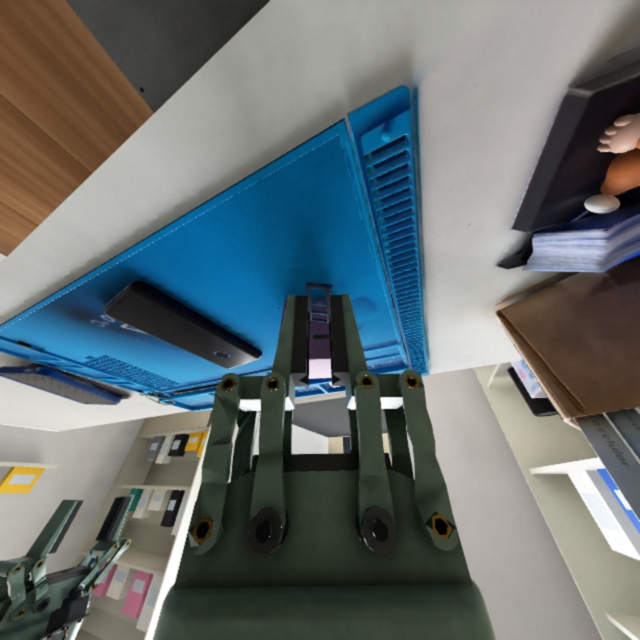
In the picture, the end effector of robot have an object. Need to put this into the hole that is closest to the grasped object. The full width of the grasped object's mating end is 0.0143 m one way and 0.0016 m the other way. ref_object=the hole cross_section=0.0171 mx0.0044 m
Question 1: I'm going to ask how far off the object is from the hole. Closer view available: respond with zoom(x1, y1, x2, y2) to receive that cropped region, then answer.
zoom(260, 250, 390, 380)
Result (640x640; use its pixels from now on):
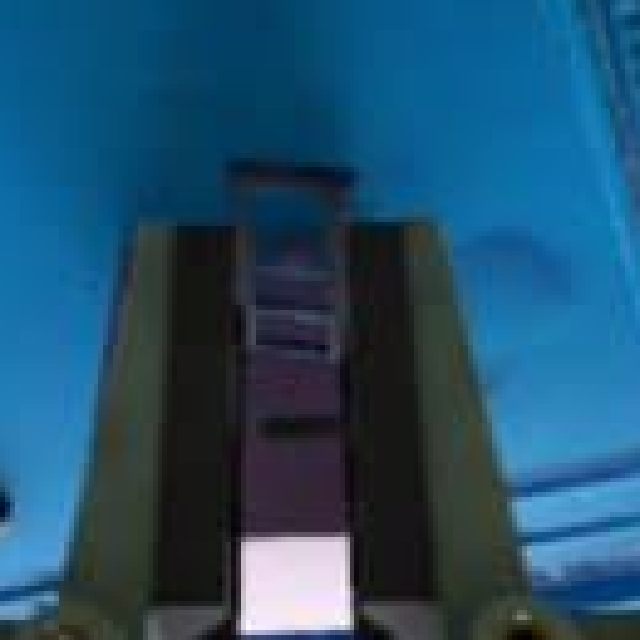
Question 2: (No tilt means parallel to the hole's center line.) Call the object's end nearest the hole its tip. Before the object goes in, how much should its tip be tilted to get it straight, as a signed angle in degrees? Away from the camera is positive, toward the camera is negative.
-5°
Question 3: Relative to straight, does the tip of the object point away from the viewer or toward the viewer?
away
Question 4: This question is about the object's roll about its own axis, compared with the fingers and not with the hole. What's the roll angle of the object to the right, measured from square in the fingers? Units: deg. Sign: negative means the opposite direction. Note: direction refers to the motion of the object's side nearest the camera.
-10
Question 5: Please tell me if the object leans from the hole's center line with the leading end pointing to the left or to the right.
Left
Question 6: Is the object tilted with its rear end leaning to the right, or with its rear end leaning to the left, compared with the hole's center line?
Right
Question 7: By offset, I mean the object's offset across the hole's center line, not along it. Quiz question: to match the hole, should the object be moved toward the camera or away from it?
Away from it
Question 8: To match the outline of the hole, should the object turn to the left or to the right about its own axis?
Right
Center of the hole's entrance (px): [307, 426]
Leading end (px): [295, 349]
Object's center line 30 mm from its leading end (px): [284, 212]
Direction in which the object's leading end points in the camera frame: [0.04, 0.56, 0.83]
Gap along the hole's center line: 0.0308 m
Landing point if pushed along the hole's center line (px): [313, 459]
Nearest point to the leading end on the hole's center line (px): [289, 313]
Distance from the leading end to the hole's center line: 0.0069 m
